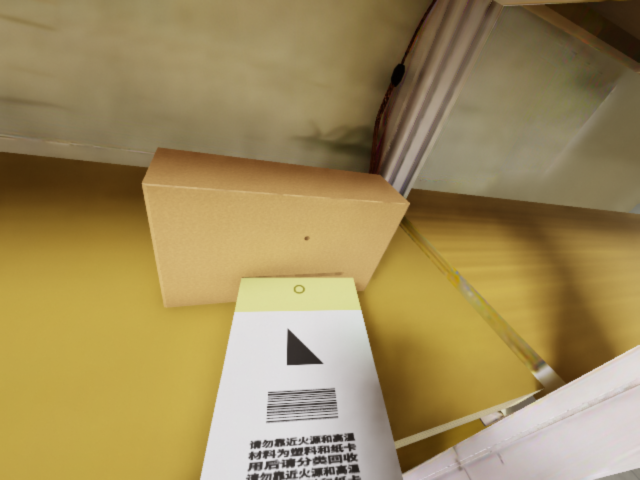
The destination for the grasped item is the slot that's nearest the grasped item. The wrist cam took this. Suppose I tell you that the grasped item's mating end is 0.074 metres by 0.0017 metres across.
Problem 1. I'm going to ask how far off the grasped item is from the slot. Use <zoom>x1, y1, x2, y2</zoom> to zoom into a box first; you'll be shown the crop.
<zoom>210, 200, 490, 480</zoom>
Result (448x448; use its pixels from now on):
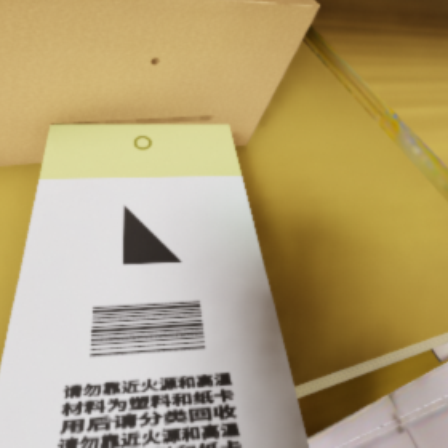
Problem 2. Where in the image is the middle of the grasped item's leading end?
(142, 125)
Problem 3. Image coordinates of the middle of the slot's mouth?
(138, 121)
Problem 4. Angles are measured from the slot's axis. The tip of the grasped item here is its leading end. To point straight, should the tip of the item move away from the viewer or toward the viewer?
toward
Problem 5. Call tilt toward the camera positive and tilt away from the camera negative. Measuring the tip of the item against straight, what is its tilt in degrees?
-2.5°
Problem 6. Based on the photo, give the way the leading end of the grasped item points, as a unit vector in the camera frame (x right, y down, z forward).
[-0.08, -0.65, 0.76]
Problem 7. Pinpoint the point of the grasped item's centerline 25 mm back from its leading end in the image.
(143, 176)
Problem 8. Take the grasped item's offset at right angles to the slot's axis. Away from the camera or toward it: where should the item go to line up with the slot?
Away from it
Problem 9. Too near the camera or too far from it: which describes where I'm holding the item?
Too near the camera.
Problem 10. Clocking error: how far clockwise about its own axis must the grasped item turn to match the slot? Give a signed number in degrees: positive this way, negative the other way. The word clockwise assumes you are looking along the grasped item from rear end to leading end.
9.4
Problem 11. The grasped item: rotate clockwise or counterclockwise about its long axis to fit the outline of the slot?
Clockwise
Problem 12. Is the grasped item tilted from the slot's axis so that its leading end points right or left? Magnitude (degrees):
12.3 degrees right
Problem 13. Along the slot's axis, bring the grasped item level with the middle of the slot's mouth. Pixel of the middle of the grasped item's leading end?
(136, 107)
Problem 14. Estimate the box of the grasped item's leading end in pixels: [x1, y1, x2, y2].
[56, 124, 223, 125]
